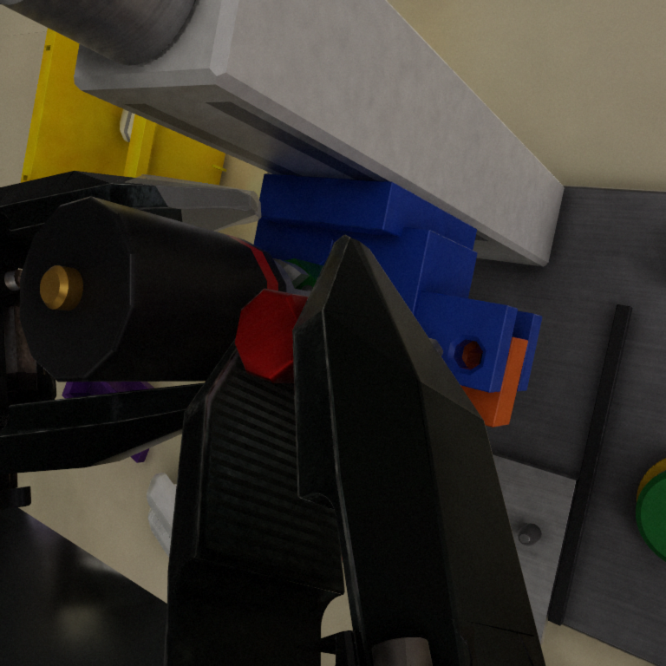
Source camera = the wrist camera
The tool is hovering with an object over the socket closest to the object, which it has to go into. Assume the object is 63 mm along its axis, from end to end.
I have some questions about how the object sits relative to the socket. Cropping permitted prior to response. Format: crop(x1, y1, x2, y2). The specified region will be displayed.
crop(400, 310, 500, 410)
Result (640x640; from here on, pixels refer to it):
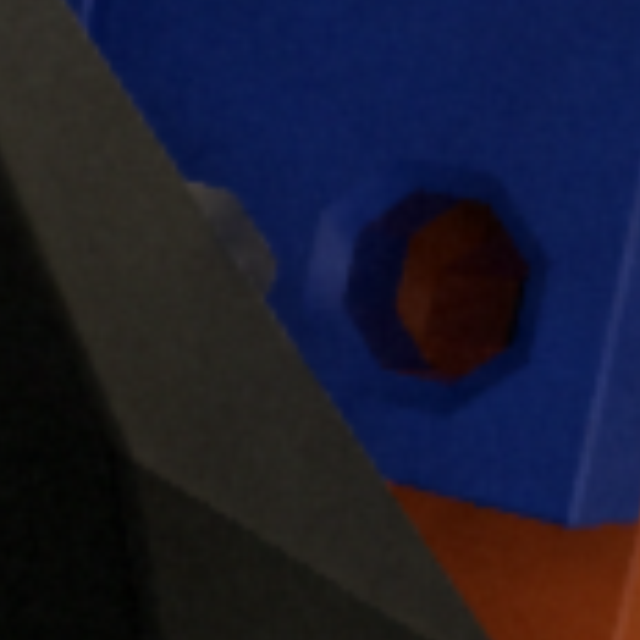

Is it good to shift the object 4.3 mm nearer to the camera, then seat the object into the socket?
Not yet. Swing the object's back end 3° nearer to the camera, pivoting on its leading end. Then make that move, and push it straight in.
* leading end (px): (248, 268)
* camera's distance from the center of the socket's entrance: 16.2 cm
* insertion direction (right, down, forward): [0.55, 0.06, 0.83]
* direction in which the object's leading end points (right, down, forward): [0.60, 0.07, 0.80]
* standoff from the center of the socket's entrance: 7.4 mm
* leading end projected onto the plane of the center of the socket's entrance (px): (323, 275)
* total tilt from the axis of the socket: 3°
